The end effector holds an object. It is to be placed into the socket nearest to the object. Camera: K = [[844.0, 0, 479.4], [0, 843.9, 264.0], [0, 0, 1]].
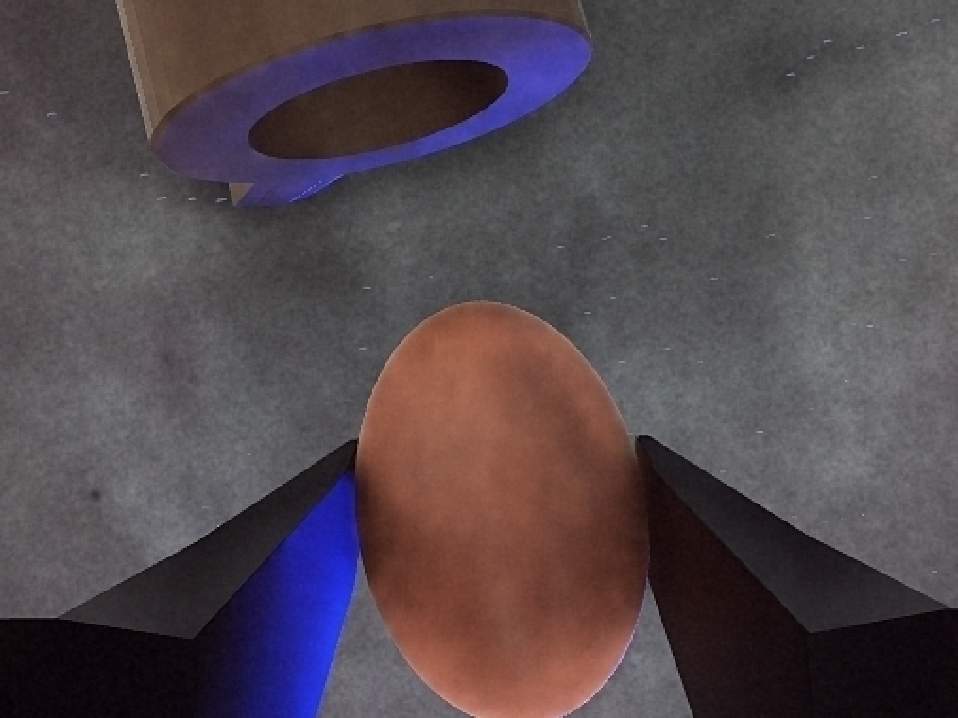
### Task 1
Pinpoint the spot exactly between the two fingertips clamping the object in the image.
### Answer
(499, 473)

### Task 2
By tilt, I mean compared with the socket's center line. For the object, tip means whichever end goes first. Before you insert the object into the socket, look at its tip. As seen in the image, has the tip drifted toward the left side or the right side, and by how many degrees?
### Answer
The right side, 5 degrees

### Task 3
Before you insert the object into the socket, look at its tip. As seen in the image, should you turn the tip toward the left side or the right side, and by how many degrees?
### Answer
The left side, 5 degrees

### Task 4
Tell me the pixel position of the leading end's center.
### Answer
(466, 306)

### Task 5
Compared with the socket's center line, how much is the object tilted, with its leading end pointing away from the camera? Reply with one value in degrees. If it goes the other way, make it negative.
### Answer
15

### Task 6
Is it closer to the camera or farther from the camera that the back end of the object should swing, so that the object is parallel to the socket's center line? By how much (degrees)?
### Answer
15° farther

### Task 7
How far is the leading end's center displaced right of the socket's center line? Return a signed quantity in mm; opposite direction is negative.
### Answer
6

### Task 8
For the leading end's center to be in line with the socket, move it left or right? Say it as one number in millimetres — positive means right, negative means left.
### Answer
-6

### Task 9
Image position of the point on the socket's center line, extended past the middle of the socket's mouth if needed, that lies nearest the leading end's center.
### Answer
(433, 315)

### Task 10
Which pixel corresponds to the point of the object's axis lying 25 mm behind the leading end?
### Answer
(492, 460)

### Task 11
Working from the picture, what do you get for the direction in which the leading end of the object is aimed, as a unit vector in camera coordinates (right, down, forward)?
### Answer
[-0.17, -0.92, 0.35]

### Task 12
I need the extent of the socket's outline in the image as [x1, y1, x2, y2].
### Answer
[247, 59, 507, 159]

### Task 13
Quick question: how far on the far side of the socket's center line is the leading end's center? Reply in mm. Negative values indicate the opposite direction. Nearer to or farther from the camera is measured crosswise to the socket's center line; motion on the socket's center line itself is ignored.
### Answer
0

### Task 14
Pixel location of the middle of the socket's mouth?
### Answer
(381, 115)

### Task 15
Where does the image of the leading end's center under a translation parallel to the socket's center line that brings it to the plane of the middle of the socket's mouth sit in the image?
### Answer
(413, 106)

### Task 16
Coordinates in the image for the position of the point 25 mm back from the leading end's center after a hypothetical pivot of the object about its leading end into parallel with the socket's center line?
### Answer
(506, 457)

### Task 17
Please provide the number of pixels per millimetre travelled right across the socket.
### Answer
6.0
